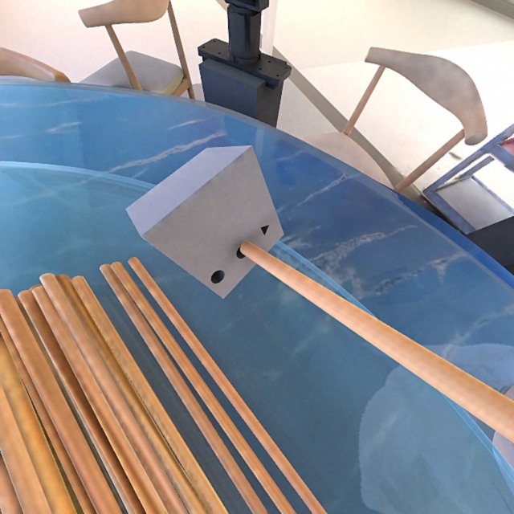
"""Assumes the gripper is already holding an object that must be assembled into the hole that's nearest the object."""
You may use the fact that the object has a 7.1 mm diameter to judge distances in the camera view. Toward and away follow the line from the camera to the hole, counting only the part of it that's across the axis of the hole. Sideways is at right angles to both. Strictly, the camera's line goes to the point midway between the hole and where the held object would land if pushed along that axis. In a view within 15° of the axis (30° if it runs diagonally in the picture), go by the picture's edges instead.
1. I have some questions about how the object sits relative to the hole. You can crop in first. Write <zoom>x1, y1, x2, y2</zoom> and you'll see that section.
<zoom>190, 210, 290, 310</zoom>
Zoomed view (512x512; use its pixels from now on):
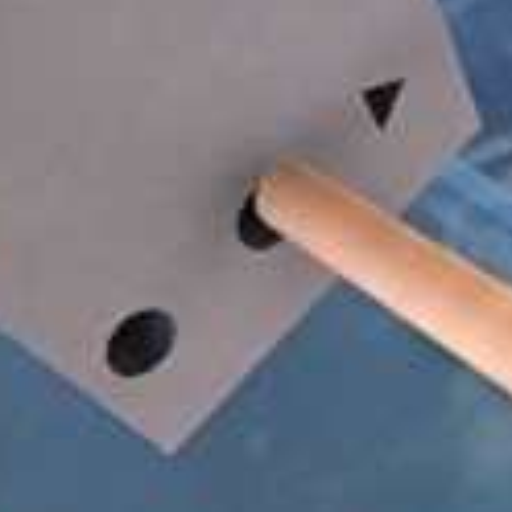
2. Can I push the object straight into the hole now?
Not yet. Shift the object 3.0 mm down in the image and 2.9 mm away from the camera. Then push it straight in.
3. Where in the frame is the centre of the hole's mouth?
(267, 216)
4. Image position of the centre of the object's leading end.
(282, 191)
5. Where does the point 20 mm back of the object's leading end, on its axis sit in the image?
(417, 278)
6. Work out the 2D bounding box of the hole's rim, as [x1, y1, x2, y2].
[236, 182, 297, 249]
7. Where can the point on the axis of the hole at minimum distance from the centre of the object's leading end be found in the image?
(283, 226)
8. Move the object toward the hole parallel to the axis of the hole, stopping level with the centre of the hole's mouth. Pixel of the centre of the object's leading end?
(266, 182)
